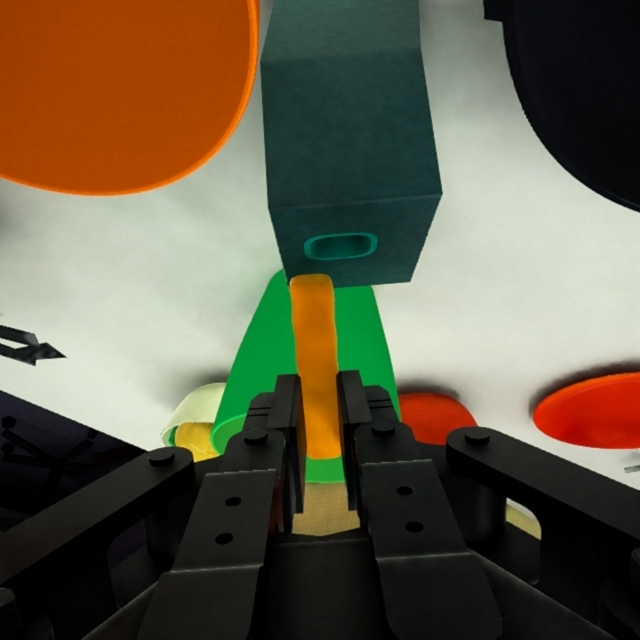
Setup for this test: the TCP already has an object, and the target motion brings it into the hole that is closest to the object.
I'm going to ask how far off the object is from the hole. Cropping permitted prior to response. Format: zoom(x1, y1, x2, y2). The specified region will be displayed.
zoom(230, 200, 450, 420)
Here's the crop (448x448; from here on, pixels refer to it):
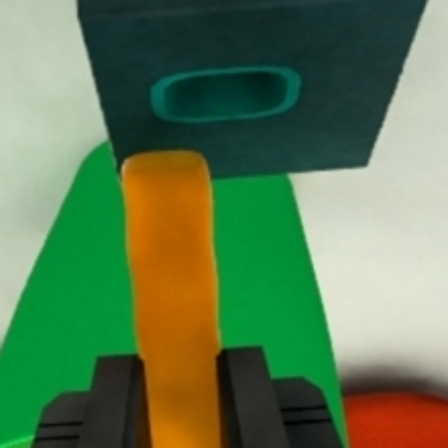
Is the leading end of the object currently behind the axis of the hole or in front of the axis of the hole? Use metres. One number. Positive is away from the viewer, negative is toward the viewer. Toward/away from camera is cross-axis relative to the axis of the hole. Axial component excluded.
+0.0041
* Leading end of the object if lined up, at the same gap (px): (229, 142)
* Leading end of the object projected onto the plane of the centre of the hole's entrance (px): (160, 113)
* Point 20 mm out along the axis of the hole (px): (239, 248)
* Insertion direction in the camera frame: [-0.07, -0.96, 0.28]
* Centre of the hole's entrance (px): (225, 95)
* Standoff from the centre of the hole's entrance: 0.0063 m
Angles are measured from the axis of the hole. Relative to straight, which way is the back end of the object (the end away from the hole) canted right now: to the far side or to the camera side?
Far side
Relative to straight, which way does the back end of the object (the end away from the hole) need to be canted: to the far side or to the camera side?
Camera side
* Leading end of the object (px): (163, 159)
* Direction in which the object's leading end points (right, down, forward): [-0.07, -0.91, -0.40]
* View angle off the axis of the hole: 66.8°
